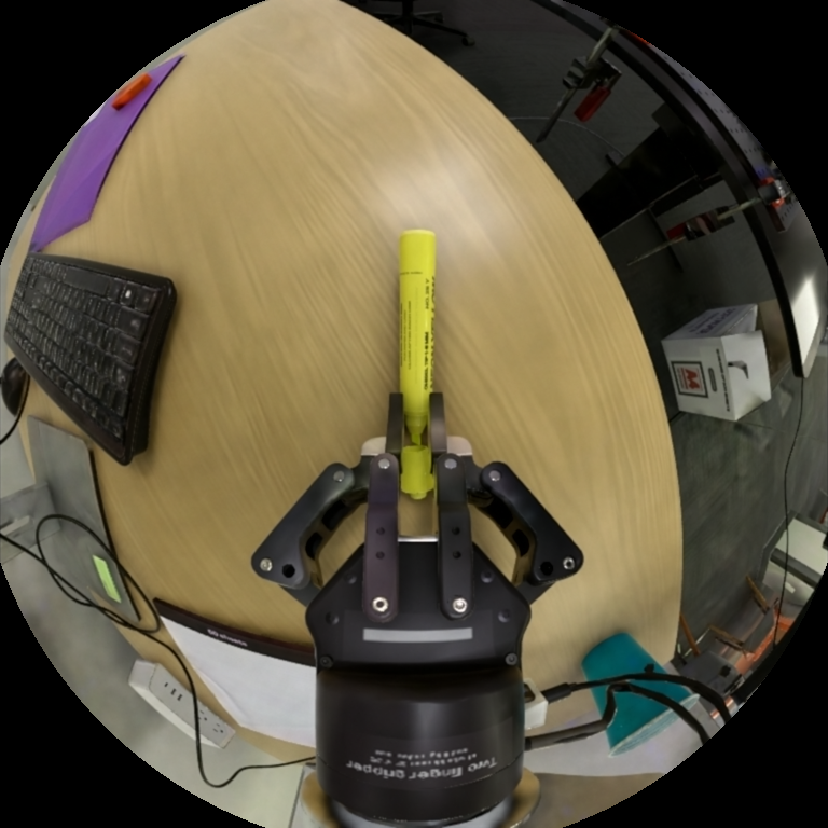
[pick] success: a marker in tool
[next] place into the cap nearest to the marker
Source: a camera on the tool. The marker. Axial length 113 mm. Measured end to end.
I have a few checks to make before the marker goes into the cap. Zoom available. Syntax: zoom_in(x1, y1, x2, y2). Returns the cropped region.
zoom_in(370, 360, 480, 470)
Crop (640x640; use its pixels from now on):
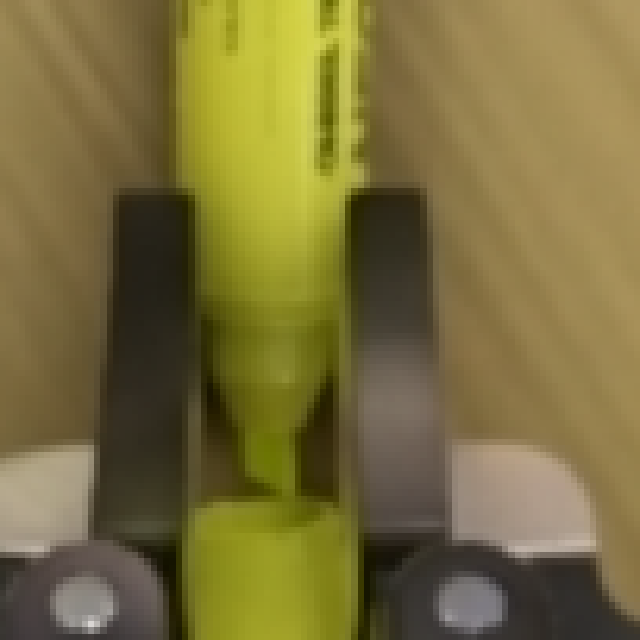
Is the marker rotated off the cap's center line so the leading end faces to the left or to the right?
left
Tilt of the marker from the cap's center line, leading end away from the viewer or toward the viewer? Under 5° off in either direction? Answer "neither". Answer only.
away
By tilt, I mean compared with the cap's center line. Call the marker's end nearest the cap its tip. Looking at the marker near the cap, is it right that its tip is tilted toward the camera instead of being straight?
No
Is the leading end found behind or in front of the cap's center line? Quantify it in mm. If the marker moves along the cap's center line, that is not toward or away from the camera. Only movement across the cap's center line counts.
Can't tell exactly from this view: somewhere between 3 mm in front and 7 mm behind. I'd look again from closer, or from another side.
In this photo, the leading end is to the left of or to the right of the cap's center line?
right
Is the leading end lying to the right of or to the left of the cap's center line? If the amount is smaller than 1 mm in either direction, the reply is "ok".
right
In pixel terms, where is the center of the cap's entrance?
(257, 517)
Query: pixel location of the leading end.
(277, 492)
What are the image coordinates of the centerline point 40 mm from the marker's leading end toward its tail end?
(282, 83)
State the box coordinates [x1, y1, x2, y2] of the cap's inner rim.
[187, 499, 326, 536]
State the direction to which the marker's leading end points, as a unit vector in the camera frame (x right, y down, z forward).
[-0.01, 0.94, 0.34]
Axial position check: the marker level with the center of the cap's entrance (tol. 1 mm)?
yes
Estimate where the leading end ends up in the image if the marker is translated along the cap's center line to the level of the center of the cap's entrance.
(278, 501)
